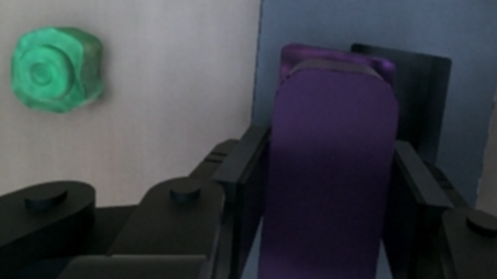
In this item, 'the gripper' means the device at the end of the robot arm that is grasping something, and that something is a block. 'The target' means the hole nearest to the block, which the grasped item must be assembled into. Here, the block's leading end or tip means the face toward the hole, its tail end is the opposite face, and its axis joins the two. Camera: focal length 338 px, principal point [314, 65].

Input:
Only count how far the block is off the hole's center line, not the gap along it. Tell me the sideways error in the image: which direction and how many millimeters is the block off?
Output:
Left, 20.1 mm

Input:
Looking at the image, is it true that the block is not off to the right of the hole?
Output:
Yes

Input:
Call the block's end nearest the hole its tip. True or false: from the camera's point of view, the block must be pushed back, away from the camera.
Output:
True
